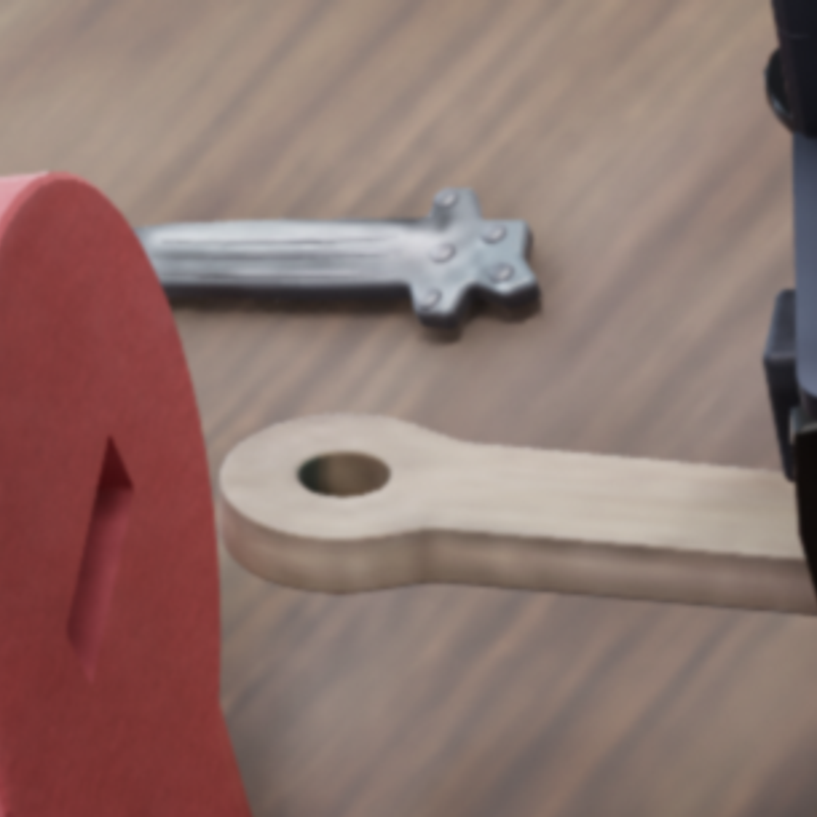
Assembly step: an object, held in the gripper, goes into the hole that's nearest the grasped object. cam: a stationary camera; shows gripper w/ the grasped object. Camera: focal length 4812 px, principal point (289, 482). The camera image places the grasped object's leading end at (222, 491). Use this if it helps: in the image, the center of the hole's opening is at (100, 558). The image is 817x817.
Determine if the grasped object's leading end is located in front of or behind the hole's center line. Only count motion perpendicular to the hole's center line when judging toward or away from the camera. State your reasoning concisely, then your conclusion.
Leading end at (222, 491), hole at (100, 558)
Gap along the axis ≈ 14.6 mm
Pushed straight in, it lands at (88, 502)
Its miss has a component of 8.2 px toward the viewer
Scale that way ≈ 3.21 px/mm
Offset = 8.2 / 3.21 = 2.6 mm
So: in front
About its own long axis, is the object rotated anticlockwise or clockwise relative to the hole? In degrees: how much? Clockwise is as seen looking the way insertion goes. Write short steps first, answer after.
Across its leading end, its midline runs from (221, 461) to (223, 520)
Matched to the hole, that would run from (219, 468) to (226, 513)
So it's rolled about 19° clockwise
So: 19° clockwise
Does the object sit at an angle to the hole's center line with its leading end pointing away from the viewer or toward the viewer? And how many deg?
6° toward
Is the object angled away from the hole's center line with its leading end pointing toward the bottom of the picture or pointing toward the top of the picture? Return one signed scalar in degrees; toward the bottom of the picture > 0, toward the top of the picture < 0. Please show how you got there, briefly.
Leading end at (222, 491)
50 mm back along its center line: (709, 535)
If it were straight, that would be at (701, 453)
The difference has a component of 81.8 px toward the bottom of the picture
At about 10.02 px/mm, that's 81.8 / 10.02 = 8.2 mm
Its back end leans asin(8.2 / 50) = 9° that way, so its leading end points toward the top of the picture
So: -9
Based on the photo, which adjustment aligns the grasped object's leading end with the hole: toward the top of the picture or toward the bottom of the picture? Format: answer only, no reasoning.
down
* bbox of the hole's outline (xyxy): [65, 432, 134, 687]
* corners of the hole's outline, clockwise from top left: (109, 432), (134, 488), (91, 687), (65, 631)
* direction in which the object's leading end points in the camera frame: [-0.98, -0.09, 0.19]
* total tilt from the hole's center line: 11°
